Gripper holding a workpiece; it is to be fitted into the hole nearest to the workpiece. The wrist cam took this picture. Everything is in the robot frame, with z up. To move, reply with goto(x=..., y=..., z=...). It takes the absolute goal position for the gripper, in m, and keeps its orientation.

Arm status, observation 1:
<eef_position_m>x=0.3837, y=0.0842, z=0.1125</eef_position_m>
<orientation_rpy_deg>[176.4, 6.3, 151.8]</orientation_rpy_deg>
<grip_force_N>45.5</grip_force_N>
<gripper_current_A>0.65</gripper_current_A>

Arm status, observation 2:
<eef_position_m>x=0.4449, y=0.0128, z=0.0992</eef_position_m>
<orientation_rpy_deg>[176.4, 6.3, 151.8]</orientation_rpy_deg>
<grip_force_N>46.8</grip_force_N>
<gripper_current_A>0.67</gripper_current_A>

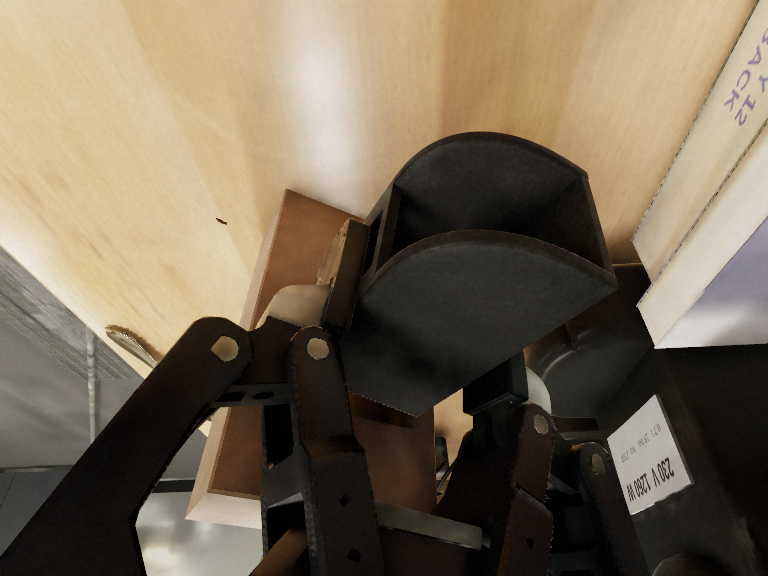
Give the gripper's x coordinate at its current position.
0.4449
